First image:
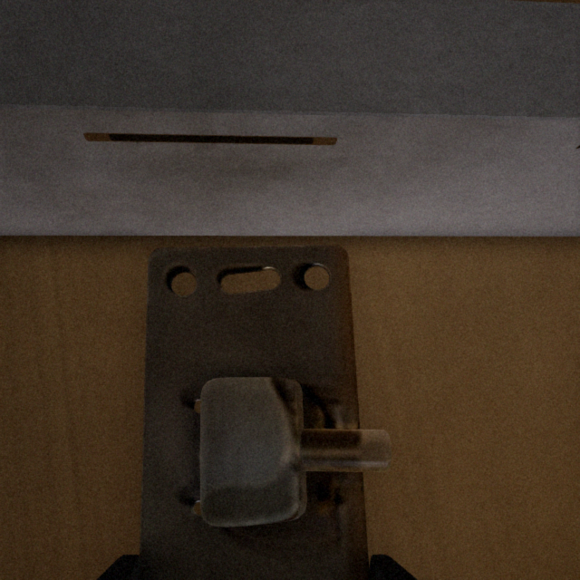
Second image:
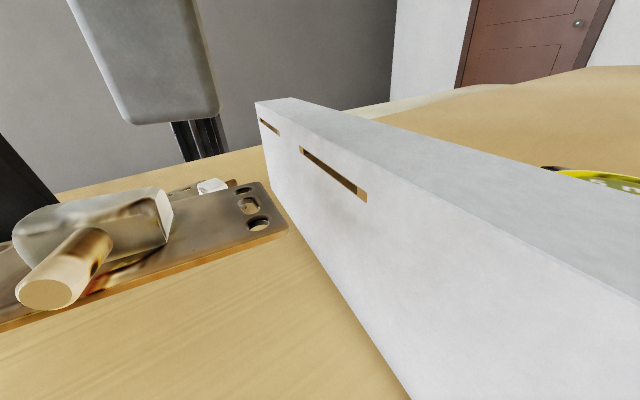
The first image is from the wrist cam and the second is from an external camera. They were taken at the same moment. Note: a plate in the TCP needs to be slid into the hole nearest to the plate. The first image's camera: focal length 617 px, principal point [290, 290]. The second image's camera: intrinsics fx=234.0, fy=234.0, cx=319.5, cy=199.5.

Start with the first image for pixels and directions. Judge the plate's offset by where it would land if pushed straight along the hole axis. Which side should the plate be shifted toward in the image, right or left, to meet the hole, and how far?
Left, 6 mm
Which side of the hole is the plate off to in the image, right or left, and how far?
Right, 6 mm
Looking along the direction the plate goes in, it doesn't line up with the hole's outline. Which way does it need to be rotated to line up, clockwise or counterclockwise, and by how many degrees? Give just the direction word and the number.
clockwise 6
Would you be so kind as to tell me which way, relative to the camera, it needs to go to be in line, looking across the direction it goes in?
Toward the camera
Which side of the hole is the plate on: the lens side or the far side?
the far side
